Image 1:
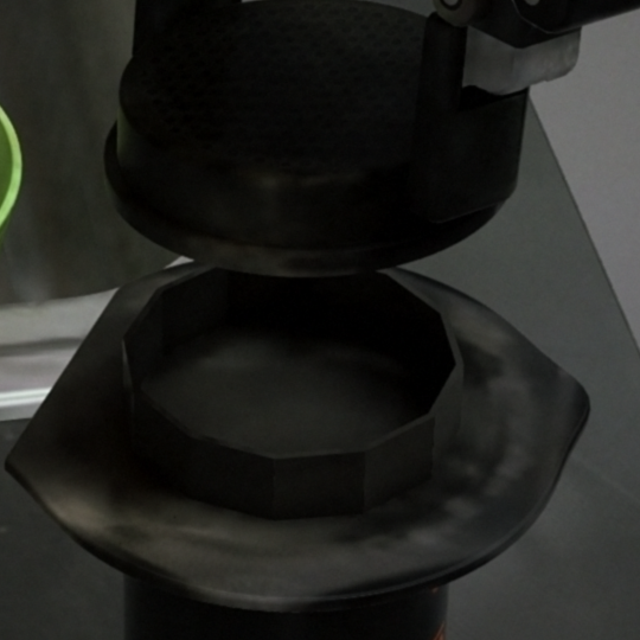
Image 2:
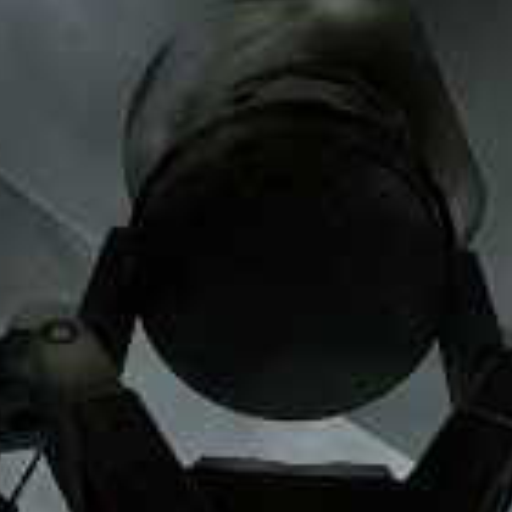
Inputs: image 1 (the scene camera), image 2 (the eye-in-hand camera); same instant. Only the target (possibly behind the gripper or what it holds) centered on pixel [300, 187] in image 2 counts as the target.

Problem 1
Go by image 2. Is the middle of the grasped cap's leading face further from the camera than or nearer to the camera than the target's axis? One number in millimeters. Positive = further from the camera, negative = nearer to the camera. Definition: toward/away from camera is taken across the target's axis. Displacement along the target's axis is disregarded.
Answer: 4
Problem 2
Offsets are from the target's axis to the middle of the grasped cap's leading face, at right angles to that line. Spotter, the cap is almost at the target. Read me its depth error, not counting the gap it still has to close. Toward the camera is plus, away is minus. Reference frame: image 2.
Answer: -4 mm
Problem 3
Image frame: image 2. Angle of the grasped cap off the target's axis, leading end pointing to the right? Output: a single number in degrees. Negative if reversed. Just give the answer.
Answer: -5
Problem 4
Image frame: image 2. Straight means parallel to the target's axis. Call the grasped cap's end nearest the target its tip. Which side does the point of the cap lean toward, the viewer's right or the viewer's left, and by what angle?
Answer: The viewer's left, 5°
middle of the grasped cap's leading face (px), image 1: (309, 170)
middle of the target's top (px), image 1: (293, 351)
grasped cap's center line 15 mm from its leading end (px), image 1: (308, 98)
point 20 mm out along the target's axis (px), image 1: (295, 264)
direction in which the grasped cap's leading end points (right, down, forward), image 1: [0.01, 0.86, 0.52]
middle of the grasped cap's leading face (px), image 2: (291, 255)
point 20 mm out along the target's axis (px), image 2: (295, 212)
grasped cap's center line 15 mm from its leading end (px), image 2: (291, 284)
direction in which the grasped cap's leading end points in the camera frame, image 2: [-0.06, -0.22, 0.97]
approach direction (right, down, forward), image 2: [0.02, -0.20, 0.98]
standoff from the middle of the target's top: 39 mm
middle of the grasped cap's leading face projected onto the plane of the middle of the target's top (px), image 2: (303, 201)
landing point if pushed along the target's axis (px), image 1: (304, 340)
